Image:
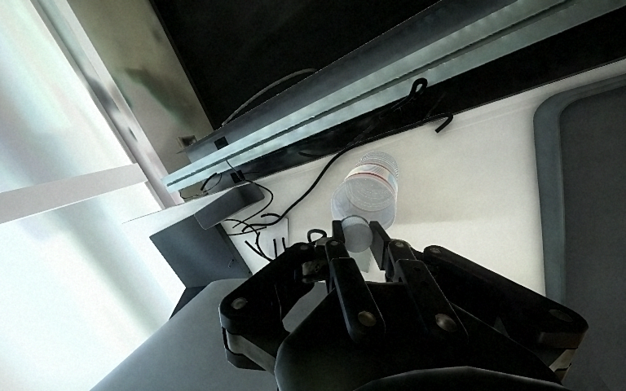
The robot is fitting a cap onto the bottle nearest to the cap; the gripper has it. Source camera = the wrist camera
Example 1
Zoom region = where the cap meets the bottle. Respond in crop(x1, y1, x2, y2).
crop(290, 190, 390, 290)
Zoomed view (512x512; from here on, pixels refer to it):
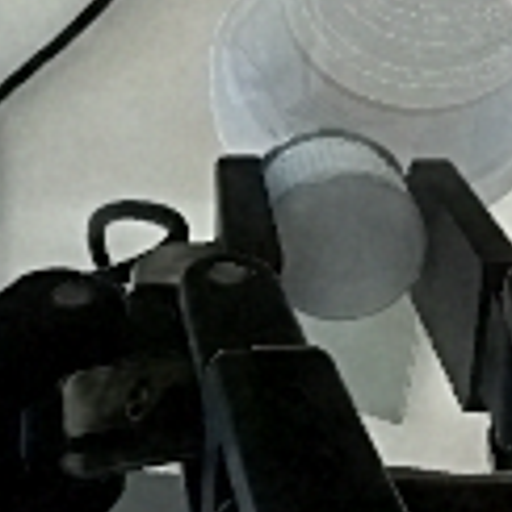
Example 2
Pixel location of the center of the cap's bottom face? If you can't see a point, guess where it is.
[326, 204]
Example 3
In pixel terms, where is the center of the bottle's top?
[334, 178]
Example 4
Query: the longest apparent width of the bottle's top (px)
141
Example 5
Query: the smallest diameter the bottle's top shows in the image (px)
114
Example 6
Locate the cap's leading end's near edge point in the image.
[349, 128]
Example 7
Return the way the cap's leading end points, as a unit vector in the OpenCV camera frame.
[0.04, -0.25, 0.97]
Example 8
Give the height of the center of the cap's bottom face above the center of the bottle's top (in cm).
0.84
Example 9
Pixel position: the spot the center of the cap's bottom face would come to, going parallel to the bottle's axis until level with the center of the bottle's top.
[336, 178]
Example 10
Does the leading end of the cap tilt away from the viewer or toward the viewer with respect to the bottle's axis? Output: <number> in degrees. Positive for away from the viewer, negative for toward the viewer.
15
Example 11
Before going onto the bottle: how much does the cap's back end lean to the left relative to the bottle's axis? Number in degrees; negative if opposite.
-17
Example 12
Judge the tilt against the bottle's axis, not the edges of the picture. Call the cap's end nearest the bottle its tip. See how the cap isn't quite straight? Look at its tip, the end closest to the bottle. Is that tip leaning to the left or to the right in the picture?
Left
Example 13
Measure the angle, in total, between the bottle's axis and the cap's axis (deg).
22
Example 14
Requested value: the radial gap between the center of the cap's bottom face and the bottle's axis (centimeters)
0.02
